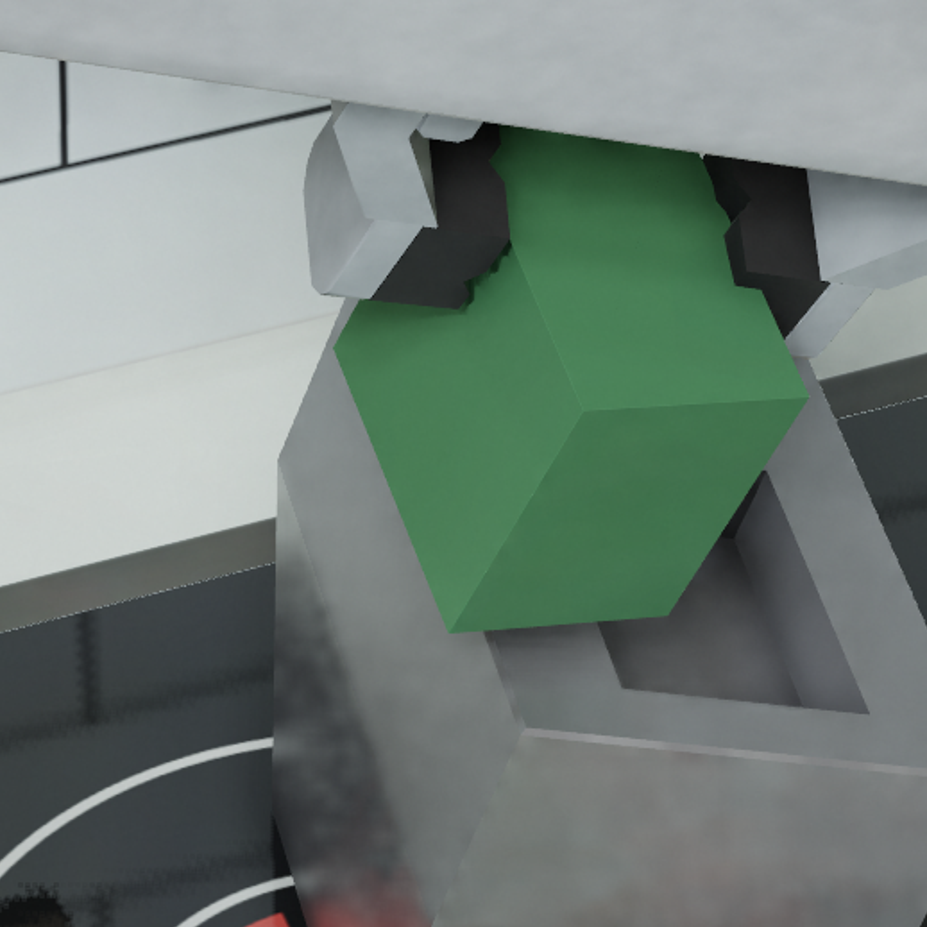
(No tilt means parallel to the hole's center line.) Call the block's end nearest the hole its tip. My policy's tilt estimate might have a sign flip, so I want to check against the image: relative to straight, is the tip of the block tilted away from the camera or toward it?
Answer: The tip is tilted away from the camera.
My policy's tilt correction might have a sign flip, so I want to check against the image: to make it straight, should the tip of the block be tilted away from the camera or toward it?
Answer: The tip should be tilted toward the camera.
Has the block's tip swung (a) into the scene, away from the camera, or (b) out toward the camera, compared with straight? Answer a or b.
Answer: a
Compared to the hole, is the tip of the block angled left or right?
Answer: Left.
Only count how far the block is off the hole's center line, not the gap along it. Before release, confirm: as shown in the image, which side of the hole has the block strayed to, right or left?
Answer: Left
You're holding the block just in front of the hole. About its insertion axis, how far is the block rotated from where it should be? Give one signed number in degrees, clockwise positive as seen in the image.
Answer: -11°
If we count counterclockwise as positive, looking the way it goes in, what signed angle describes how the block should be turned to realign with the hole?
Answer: -11°
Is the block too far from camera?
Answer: No
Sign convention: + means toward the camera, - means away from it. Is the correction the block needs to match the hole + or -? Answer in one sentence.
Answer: The correction is -.
